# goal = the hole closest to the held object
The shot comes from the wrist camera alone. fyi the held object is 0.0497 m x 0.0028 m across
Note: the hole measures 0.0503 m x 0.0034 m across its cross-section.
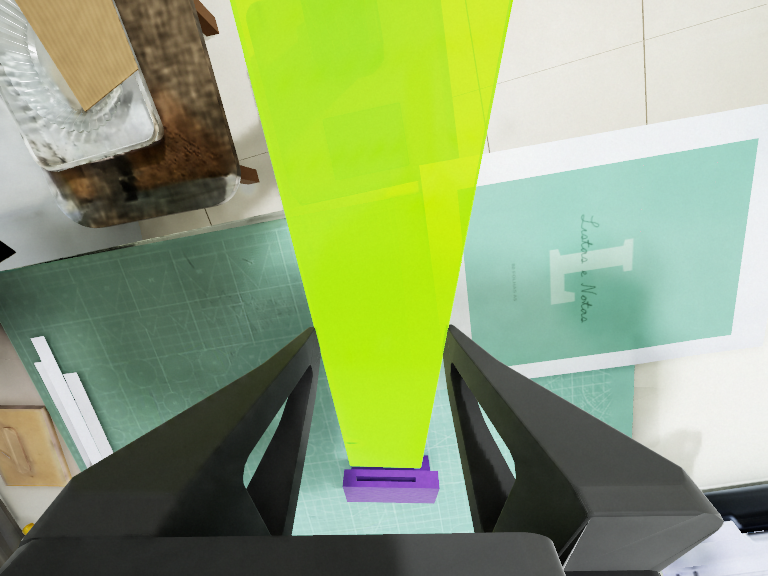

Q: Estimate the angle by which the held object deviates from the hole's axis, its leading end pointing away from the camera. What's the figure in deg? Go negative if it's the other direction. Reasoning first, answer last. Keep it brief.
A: Leading end at (385, 465)
50 mm back along its center line: (384, 435)
If it were straight, that would be at (384, 434)
The difference has a component of 1.2 px nearer to the camera
At about 1.73 px/mm, that's 1.2 / 1.73 = 0.7 mm
Its tail end leans asin(0.7 / 50) = 1° that way, so its leading end points further from the camera
Answer: +1

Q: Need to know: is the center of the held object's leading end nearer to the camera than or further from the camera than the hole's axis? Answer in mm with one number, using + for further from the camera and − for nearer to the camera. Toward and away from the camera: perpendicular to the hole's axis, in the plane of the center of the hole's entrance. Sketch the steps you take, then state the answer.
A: Leading end at (385, 465), hole at (385, 479)
Gap along the axis ≈ 54.5 mm
Pushed straight in, it lands at (385, 489)
Its miss has a component of 10.3 px nearer to the camera
Scale that way ≈ 1.38 px/mm
Offset = 10.3 / 1.38 = 7.5 mm
Answer: -7.5

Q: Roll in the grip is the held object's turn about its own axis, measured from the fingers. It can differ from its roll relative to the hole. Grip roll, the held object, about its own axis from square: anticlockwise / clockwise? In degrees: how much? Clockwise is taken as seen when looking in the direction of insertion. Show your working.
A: Across its leading end, its midline runs from (350, 464) to (420, 466)
Square in the fingers, that would run from (350, 465) to (420, 464)
So it's rolled about 2° clockwise
Answer: Clockwise, 2°

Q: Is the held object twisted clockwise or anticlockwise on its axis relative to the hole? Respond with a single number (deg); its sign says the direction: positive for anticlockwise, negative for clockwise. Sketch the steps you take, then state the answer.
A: Across its leading end, its midline runs from (350, 464) to (420, 466)
Matched to the hole, that would run from (350, 464) to (420, 465)
So it's rolled about 1° clockwise
Answer: -1
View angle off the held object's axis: 18°
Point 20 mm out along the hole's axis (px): (385, 470)
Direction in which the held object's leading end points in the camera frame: [0.01, 0.74, 0.67]
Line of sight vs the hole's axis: 16°
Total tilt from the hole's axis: 1°
